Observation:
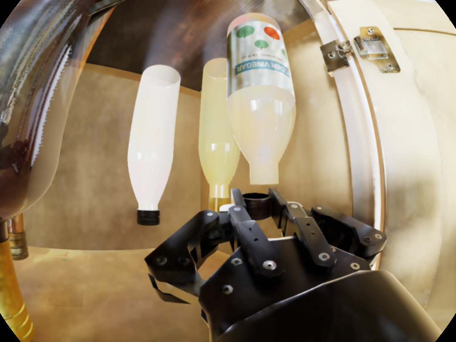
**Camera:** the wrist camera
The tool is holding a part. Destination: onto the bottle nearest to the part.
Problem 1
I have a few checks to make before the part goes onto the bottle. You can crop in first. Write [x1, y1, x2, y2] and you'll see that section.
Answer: [230, 150, 330, 250]
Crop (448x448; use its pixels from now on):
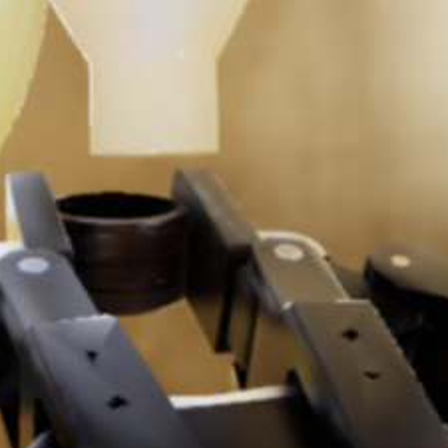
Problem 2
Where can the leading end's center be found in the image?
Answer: [114, 205]
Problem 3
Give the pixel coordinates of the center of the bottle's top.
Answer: [154, 153]
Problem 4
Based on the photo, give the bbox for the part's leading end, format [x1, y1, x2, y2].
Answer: [38, 190, 189, 222]
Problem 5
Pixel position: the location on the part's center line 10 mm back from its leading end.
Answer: [113, 254]
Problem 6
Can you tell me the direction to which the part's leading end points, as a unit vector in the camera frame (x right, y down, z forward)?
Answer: [-0.01, -1.00, -0.08]
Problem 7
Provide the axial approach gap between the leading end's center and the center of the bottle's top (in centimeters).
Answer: 0.99
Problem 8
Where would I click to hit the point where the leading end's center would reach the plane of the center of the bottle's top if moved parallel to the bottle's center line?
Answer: [113, 154]
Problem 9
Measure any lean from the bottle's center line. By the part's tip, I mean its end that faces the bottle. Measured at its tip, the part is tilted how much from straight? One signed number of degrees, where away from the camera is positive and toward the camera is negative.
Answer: -12°
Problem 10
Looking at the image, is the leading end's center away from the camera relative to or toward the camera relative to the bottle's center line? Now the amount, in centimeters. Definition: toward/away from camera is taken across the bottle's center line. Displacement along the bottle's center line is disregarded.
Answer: Unclear from this view: probably between 0.20 cm toward and 2.20 cm away. A closer look or another angle would help.
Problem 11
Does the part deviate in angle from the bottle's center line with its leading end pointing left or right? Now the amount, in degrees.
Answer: 1 deg right
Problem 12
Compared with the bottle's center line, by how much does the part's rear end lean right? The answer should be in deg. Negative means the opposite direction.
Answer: -1
